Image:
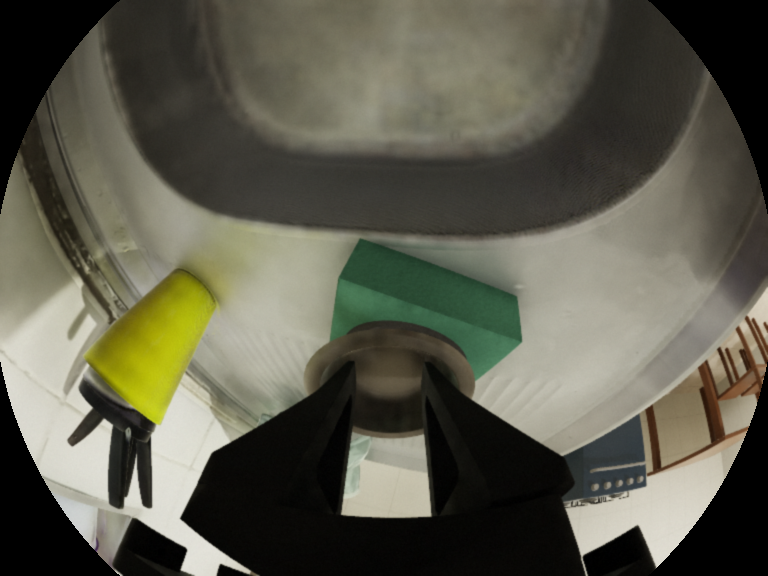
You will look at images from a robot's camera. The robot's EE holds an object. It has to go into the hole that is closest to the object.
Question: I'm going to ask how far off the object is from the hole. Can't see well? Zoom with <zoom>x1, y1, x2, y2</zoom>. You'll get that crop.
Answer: <zoom>280, 200, 540, 460</zoom>
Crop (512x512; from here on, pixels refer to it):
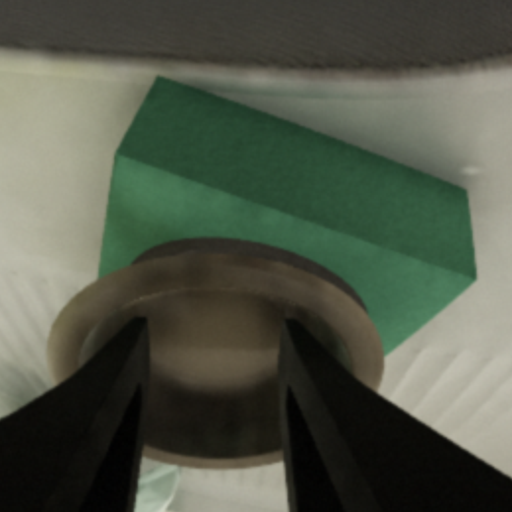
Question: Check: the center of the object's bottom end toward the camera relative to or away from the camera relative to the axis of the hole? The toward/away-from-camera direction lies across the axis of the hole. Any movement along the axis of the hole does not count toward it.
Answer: toward
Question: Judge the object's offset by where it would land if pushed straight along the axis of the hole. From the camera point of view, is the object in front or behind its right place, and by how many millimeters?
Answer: In front, 9 mm
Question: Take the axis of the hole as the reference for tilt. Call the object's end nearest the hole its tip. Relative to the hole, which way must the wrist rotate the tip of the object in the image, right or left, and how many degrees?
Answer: Right, 9.5 degrees
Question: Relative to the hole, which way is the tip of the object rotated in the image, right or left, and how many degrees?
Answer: Left, 9.5 degrees
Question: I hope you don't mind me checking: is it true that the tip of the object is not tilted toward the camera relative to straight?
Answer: Yes
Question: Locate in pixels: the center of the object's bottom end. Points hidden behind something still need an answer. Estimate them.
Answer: [216, 329]
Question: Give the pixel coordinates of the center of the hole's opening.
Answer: [243, 316]
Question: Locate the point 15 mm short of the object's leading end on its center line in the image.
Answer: [214, 380]
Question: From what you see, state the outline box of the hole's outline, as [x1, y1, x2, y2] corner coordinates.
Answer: [139, 248, 353, 365]
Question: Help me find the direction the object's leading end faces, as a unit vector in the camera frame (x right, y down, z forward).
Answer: [0.05, -0.48, 0.88]
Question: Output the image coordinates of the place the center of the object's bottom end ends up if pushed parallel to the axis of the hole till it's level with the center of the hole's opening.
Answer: [226, 294]
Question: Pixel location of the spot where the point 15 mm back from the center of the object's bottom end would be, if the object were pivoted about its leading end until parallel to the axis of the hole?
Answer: [200, 388]
